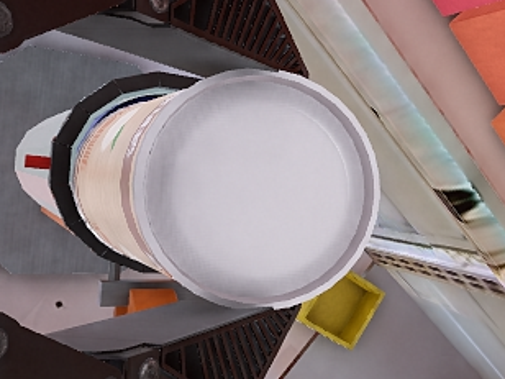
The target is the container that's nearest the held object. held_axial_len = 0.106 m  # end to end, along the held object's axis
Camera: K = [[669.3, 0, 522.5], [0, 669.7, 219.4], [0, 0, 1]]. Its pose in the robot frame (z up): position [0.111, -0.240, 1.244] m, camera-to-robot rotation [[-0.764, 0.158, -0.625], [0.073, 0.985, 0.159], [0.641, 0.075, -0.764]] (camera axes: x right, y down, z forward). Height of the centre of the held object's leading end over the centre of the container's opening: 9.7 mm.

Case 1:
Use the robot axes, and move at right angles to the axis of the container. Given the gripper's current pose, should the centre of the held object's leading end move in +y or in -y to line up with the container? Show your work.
Move right ≈ 3.2 mm, along [-1.00, 0.10, 0.00]
Move down in the image ≈ -3.0 mm, along [0.10, 1.00, 0.00]
y: 3.2 × 0.1 + -3.0 × 1.0 = -2.7 mm
Answer: -y
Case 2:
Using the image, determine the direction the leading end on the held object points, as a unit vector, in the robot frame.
[0.01, 0.01, -1.00]
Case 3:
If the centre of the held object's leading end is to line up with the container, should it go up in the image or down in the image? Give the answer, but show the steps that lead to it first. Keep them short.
Leading end at (169, 183), container at (172, 174)
Gap along the axis ≈ 9.7 mm
Pushed straight in, it lands at (163, 182)
Its miss has a component of 7.7 px down in the image
Scale that way ≈ 2.59 px/mm
Offset = 7.7 / 2.59 = 3.0 mm
Answer: up
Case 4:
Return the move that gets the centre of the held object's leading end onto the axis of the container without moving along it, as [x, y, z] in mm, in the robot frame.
[-3.5, -2.6, 0.0]
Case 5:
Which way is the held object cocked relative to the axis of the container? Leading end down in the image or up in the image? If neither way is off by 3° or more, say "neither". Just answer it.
neither
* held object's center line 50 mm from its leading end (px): (207, 185)
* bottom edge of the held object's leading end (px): (173, 263)
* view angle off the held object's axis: 13°
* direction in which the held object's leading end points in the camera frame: [-0.65, -0.06, 0.76]
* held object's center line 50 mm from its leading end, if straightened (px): (206, 188)
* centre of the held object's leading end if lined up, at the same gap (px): (178, 174)
